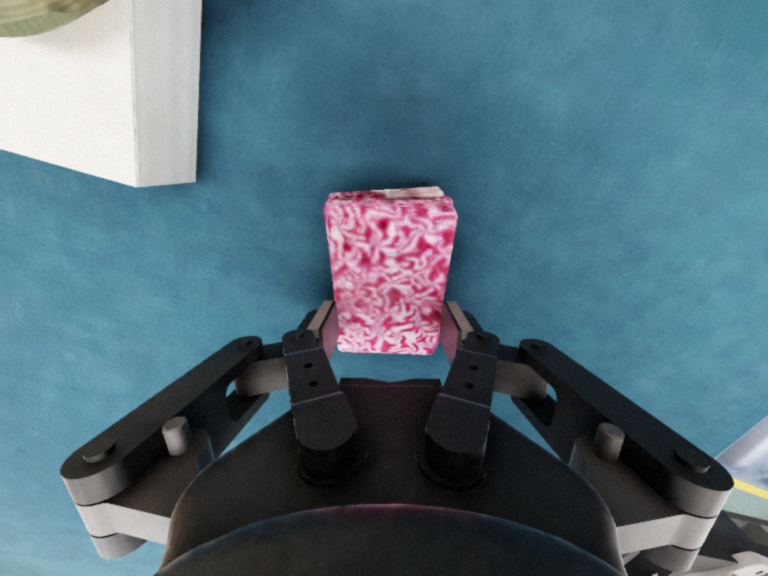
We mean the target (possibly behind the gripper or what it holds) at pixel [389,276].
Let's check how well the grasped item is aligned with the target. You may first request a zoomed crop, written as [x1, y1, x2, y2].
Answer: [240, 90, 550, 400]
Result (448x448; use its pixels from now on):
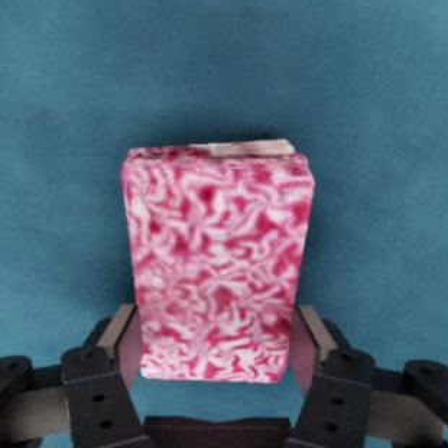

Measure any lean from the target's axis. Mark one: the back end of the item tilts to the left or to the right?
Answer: left

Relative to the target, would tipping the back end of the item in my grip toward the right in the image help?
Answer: Yes

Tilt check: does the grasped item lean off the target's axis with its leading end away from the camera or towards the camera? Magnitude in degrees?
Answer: towards, 9°

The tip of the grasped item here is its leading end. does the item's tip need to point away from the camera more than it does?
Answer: yes

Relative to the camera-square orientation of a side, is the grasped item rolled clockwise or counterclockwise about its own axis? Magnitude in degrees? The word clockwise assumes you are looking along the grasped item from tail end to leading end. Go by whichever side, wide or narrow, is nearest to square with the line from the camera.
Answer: counterclockwise, 1°

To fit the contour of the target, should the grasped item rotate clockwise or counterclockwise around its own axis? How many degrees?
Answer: 0°

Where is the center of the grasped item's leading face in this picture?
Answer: (216, 278)

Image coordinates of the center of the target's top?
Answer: (216, 269)

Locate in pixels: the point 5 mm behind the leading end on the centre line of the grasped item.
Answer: (216, 286)

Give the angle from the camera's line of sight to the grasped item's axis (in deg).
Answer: 31°

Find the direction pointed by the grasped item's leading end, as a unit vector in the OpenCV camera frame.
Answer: [0.01, -0.53, 0.85]

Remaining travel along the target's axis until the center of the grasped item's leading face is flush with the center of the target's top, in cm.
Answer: 0.8 cm

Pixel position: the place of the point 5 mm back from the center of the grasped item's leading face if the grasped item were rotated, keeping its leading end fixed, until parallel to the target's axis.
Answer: (216, 284)

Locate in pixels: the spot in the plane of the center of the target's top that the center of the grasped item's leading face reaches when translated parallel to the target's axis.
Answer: (215, 270)

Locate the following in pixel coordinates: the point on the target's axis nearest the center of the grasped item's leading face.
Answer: (216, 277)
